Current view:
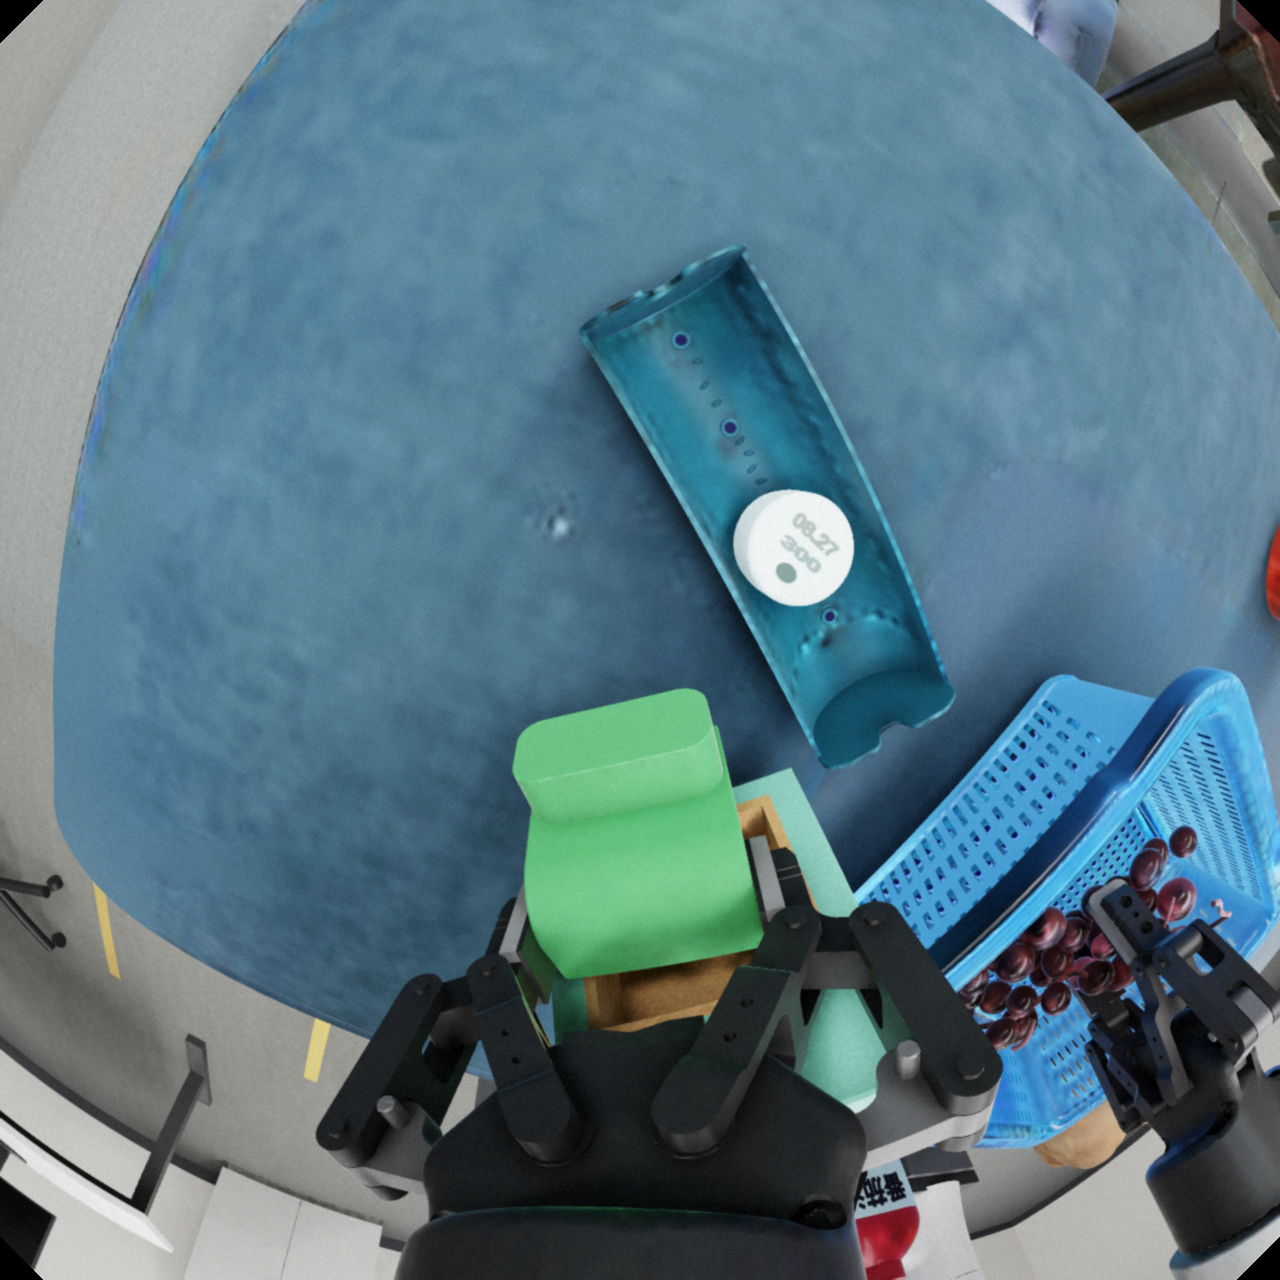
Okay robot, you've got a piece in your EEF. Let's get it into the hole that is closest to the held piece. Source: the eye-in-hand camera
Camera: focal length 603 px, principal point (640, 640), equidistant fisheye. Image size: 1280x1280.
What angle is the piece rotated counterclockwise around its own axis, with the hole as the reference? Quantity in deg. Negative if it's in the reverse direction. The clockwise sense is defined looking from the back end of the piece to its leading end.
-6
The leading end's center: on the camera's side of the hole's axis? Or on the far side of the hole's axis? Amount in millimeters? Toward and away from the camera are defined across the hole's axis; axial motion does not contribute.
Far side, 14.1 mm
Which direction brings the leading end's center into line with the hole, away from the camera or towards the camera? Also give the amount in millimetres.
Towards, 14.1 mm
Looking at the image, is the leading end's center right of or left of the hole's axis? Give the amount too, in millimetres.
Left, 6.4 mm
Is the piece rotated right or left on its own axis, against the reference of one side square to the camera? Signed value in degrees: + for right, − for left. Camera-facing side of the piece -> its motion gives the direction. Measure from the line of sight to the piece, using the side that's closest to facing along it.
-15
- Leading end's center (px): (657, 885)
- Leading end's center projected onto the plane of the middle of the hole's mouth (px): (658, 887)
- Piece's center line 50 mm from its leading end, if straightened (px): (610, 787)
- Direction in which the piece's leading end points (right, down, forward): [0.25, 0.82, 0.51]
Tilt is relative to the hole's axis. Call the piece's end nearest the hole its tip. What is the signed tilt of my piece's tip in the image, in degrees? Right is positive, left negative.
-2°
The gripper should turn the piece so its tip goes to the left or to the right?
So the tip goes to the right.
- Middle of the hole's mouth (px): (690, 910)
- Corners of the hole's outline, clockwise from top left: (582, 859), (761, 804), (826, 964), (601, 1028)
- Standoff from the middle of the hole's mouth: 1.4 mm
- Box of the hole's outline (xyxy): [582, 804, 826, 1028]
